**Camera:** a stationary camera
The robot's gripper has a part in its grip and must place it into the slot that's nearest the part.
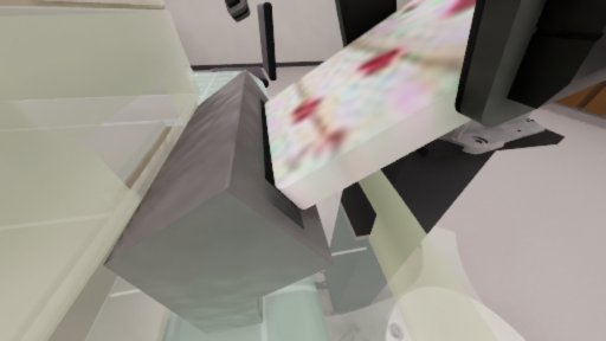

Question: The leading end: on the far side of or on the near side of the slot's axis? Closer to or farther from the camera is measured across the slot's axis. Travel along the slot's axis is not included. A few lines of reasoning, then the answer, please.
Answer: Leading end at (276, 145), slot at (274, 140)
Gap along the axis ≈ 1.4 mm
Pushed straight in, it lands at (273, 147)
Its miss has a component of 4.8 px to the near side
Scale that way ≈ 0.65 px/mm
Offset = 4.8 / 0.65 = 7.4 mm
=> Near side

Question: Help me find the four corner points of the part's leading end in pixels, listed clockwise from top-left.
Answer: (262, 104), (277, 123), (299, 212), (275, 190)

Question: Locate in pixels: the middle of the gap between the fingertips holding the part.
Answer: (416, 60)

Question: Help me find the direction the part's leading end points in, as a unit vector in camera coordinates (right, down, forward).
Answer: [-0.85, 0.50, 0.19]

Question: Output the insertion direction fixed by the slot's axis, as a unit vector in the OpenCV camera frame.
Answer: [-0.85, 0.49, 0.21]

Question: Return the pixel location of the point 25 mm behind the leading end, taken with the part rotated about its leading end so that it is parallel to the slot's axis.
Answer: (334, 109)

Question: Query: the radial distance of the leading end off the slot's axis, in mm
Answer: 7.8
